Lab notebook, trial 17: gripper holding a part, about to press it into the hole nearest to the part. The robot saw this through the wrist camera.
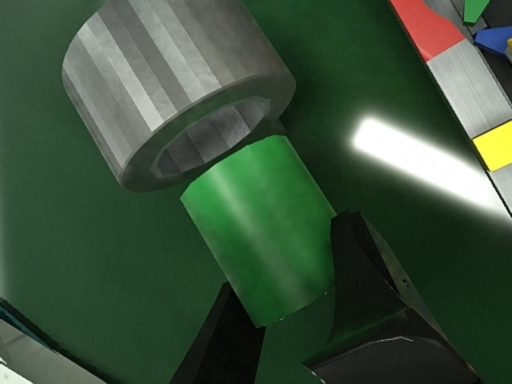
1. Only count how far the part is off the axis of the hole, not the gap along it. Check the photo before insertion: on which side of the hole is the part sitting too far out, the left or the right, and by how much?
The right, 1 mm
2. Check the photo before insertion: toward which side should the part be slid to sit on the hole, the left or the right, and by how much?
The left, 1 mm
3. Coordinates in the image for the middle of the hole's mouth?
(212, 139)
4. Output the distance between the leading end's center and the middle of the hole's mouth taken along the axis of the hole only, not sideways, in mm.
13 mm
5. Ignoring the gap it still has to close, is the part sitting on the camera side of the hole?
No
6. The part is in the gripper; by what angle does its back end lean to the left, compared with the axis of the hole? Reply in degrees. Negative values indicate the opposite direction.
0.3
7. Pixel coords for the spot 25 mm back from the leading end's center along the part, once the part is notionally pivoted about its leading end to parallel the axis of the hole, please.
(268, 224)
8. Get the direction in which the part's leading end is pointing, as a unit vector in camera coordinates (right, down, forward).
[-0.52, -0.84, 0.13]
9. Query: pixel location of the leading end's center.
(233, 169)
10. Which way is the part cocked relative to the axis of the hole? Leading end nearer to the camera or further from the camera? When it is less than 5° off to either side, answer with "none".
none
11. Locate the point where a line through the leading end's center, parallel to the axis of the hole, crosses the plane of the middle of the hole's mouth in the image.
(216, 141)
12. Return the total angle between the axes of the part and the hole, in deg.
0.5°
